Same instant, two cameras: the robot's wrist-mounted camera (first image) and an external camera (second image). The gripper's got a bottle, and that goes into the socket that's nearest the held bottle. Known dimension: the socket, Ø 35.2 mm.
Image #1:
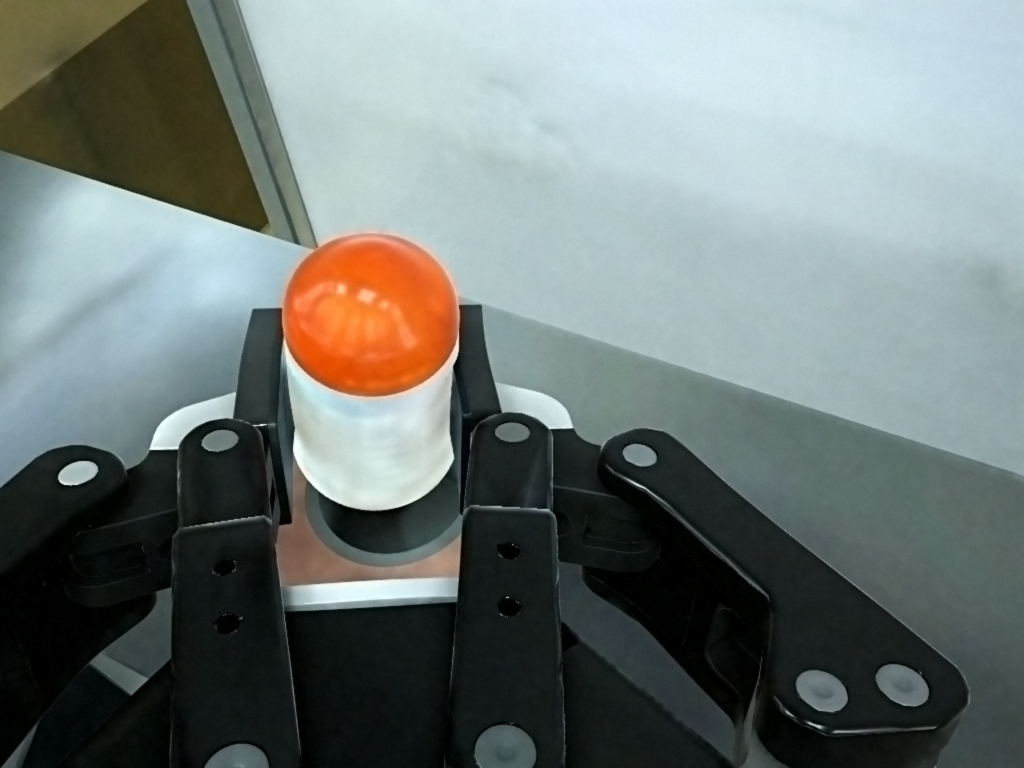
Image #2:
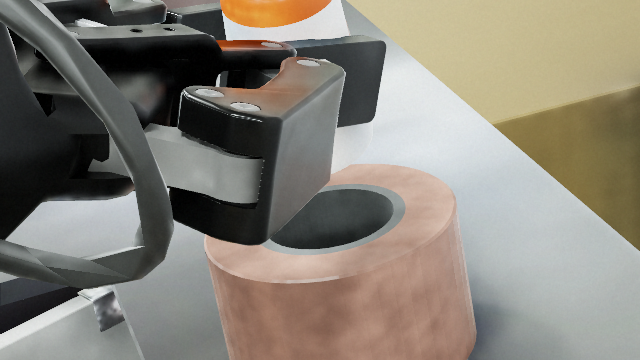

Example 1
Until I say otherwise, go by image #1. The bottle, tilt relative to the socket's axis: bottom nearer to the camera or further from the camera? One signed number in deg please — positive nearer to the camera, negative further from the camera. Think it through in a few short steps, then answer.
If it were straight, the bottle would be seen about 35° from end-on
It's seen about 25° from end-on
Its upper end leans 35 - 25 = 10° nearer to the camera, so its bottom points further from the camera
=> -10

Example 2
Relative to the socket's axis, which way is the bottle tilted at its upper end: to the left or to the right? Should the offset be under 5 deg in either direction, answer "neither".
right

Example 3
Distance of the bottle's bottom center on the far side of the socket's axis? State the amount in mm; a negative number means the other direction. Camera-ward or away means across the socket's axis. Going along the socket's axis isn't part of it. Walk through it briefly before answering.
Image #1: bottom at [376, 436], socket at [393, 484]
Image #2: bottom at [309, 143], socket at [329, 218]
Let g be the gap along the axis, d the offset away from image #1's camera, and s the offset to the right in image #1
s ≈ -0.5 mm
In image #1 it looks 10.8 mm out along the axis: 0.53 g + 0.85 d = 10.8
In image #2 it looks 20.4 mm out along the axis: 0.9 g + 0.36 d - 0.24 s = 20.4
Solving: g = 23.2 mm, d = -1.8 mm
=> -1.8

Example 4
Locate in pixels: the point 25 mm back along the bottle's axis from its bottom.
[374, 379]

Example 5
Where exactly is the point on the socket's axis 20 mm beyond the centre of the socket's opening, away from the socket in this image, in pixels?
[379, 437]

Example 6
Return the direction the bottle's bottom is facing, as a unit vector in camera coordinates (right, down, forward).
[-0.11, 0.48, 0.87]

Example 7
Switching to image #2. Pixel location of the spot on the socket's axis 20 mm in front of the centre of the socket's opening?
[316, 151]

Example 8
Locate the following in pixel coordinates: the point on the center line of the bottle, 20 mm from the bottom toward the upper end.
[296, 81]

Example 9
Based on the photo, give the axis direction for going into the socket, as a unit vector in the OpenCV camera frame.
[0.17, 0.90, 0.41]

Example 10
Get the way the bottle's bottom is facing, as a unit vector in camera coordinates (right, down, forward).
[0.16, 0.78, 0.60]

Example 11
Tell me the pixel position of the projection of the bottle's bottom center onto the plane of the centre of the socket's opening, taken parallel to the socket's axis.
[324, 221]

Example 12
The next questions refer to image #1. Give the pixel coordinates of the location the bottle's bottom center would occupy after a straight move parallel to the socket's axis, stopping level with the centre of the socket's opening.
[393, 491]
